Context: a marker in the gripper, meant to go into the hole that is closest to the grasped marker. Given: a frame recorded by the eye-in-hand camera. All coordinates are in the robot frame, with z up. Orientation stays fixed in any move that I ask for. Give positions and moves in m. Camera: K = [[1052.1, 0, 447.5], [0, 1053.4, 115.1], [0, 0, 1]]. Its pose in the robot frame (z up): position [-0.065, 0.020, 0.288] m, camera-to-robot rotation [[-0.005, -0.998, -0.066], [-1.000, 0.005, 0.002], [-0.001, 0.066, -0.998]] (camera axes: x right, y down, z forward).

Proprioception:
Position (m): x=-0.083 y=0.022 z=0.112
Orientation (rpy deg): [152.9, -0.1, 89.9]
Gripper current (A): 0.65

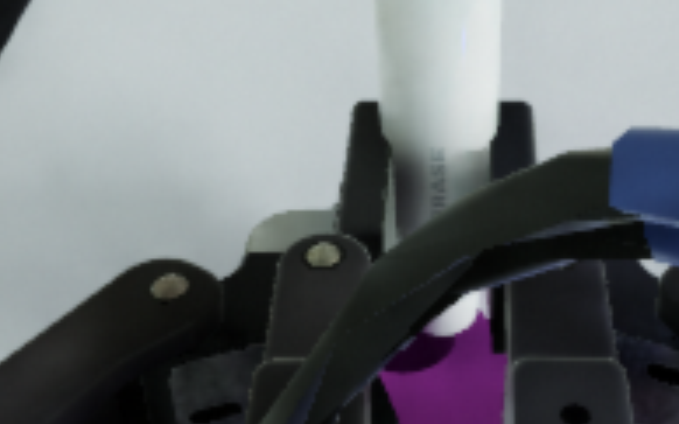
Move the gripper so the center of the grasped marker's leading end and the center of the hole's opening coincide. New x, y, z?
x=-0.088 y=0.029 z=0.115
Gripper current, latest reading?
0.65 A
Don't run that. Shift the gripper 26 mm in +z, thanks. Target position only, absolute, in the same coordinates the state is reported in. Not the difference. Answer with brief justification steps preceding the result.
Now at x=-0.083 y=0.022 z=0.112
Move by x=0.000 y=0.000 z=0.026
x: -0.083 + 0.000 = -0.083
y: 0.022 + 0.000 = 0.022
z: 0.112 + 0.026 = 0.138
So: x=-0.083 y=0.022 z=0.138
